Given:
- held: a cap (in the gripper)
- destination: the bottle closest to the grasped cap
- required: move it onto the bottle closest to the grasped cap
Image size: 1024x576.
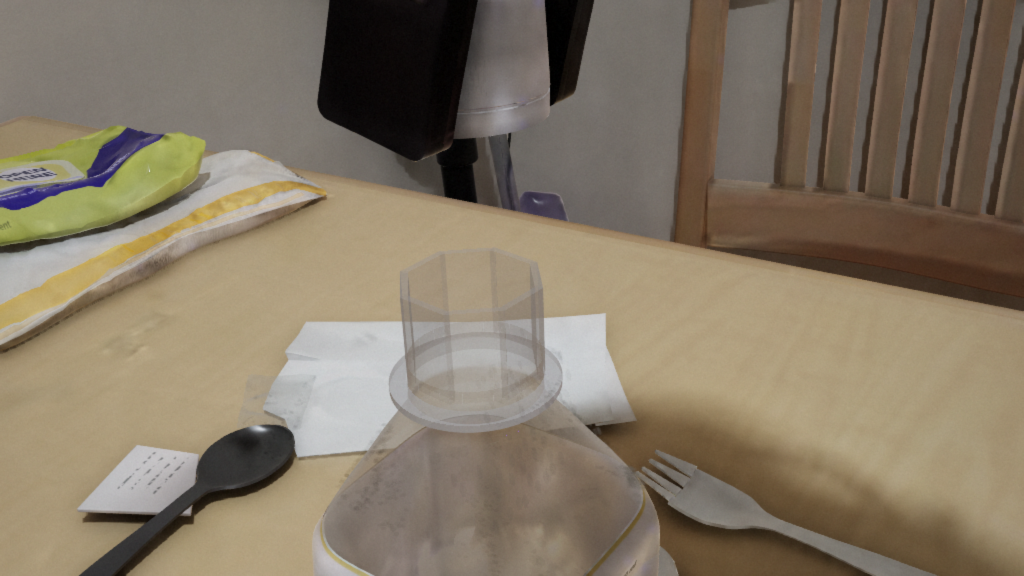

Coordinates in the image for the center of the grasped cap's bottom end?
(454, 113)

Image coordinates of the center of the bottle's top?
(470, 279)

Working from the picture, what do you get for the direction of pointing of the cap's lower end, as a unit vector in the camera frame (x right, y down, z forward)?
[0.02, 0.92, 0.39]

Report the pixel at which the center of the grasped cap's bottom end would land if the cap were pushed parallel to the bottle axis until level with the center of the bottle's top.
(464, 272)

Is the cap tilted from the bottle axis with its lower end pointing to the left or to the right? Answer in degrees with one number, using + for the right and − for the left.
-1

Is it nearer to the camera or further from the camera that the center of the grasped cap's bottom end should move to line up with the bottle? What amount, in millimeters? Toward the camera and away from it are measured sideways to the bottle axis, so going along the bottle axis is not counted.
nearer, 2.9 mm

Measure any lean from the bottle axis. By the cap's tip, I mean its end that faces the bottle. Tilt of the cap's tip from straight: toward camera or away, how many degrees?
Toward, 5°
